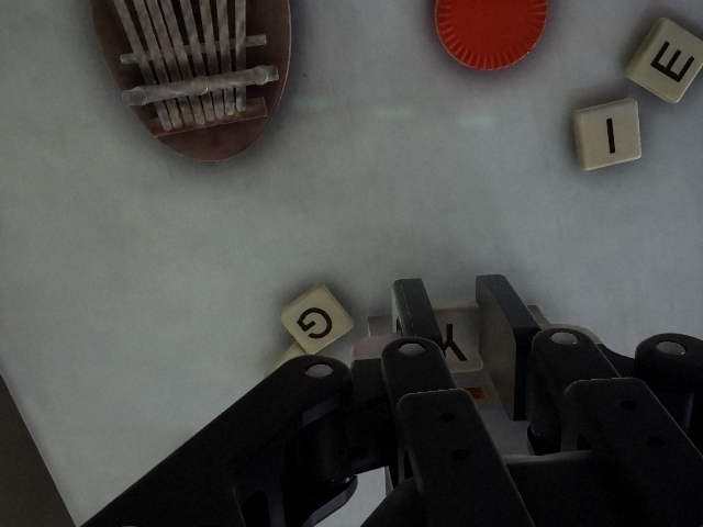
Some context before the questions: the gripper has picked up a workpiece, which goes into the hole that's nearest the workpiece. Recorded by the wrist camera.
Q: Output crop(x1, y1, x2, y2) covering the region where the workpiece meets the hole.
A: crop(350, 290, 500, 440)
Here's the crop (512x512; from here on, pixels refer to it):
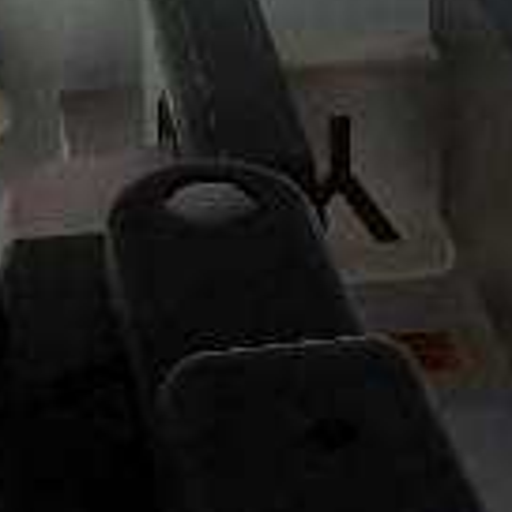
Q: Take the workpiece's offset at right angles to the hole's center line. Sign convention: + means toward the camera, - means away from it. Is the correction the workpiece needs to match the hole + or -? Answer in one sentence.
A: The correction is +.
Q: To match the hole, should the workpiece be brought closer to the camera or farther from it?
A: Closer
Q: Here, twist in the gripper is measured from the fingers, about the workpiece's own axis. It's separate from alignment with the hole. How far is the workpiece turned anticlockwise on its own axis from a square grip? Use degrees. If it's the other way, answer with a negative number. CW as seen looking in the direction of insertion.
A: 0.5
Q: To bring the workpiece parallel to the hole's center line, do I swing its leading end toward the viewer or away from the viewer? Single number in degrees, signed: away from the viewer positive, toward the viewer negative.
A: -1.7
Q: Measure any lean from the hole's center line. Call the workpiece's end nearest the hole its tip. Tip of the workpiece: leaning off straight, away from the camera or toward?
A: Away
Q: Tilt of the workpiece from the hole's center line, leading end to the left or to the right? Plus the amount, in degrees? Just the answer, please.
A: 1.3 deg left
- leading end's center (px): (329, 273)
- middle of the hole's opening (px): (325, 358)
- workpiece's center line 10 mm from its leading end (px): (330, 161)
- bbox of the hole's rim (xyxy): [191, 329, 464, 387]
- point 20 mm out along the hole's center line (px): (321, 127)
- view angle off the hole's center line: 59.4 deg
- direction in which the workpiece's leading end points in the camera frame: [0.04, 0.93, 0.36]
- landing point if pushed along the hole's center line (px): (330, 340)
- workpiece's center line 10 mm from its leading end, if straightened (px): (327, 159)
